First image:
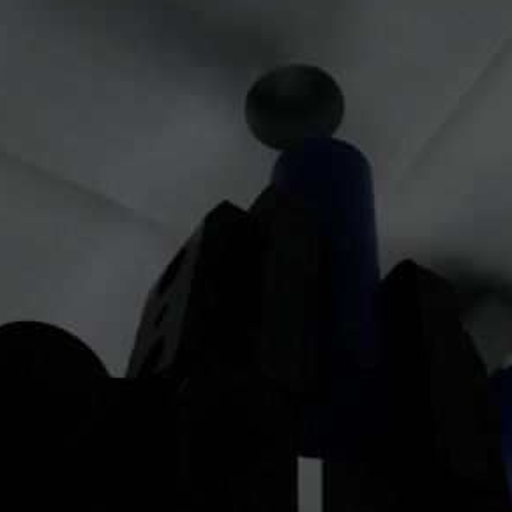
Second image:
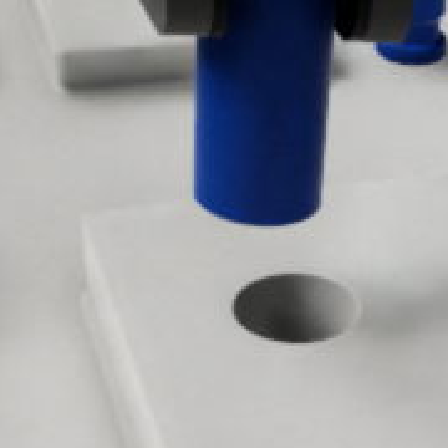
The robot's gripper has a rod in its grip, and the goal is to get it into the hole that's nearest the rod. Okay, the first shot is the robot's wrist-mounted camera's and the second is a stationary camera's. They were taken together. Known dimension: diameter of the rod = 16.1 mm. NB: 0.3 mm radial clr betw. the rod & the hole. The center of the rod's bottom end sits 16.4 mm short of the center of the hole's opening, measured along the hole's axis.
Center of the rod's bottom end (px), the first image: (321, 179)
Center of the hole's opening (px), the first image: (294, 109)
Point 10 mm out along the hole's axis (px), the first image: (299, 139)
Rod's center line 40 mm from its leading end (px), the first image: (320, 355)
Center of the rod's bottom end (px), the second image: (257, 199)
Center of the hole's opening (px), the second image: (296, 306)
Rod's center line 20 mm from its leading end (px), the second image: (264, 50)
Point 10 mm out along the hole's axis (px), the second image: (296, 244)
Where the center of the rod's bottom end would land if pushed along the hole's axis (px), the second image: (260, 305)
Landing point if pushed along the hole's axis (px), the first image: (312, 127)
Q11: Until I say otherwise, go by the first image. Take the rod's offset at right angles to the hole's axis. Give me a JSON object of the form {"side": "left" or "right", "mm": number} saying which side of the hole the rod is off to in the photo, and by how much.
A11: {"side": "right", "mm": 2.5}
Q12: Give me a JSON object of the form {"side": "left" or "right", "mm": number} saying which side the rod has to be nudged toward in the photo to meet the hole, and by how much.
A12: {"side": "left", "mm": 2.5}
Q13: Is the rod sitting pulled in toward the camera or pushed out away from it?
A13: Pushed out away from the camera, 4.1 mm.
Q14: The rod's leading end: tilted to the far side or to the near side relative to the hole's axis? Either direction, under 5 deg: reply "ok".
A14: ok
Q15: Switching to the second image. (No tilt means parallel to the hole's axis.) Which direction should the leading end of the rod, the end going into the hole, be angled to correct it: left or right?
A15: right
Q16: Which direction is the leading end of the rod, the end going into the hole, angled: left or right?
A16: left
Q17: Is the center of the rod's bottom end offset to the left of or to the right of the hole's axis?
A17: Left
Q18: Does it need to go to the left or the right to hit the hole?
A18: right
